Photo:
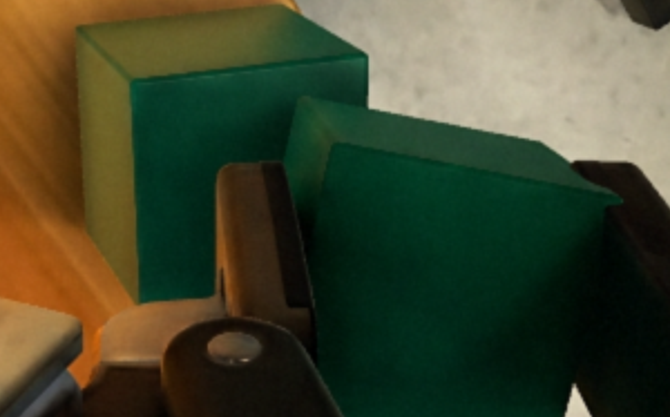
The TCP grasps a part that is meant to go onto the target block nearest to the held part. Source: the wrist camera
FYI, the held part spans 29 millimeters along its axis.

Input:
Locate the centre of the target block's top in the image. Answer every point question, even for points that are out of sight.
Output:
(254, 186)
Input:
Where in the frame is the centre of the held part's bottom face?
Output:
(392, 237)
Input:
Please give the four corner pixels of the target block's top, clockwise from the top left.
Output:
(129, 79), (371, 51), (369, 285), (140, 319)
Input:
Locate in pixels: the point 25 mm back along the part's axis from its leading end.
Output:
(436, 299)
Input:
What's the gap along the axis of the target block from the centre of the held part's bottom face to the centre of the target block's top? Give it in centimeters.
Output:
0.76 cm
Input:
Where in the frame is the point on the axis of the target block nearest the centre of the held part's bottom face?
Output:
(277, 207)
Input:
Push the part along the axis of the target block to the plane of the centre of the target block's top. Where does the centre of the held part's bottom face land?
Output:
(366, 215)
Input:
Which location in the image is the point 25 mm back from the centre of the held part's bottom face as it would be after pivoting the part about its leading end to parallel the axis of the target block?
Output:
(495, 323)
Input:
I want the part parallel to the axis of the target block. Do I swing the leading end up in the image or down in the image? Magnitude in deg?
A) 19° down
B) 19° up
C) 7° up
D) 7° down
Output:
C
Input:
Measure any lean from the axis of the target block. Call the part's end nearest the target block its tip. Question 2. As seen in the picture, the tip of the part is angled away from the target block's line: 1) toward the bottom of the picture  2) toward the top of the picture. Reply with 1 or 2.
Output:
1
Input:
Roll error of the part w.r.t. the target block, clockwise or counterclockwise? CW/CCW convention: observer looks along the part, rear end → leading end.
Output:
Clockwise
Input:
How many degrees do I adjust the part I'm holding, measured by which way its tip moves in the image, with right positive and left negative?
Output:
-14°
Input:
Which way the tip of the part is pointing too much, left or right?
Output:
It points too much to the right.
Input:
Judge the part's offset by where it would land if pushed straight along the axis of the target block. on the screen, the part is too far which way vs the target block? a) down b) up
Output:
a
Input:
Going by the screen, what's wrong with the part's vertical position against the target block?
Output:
It's low
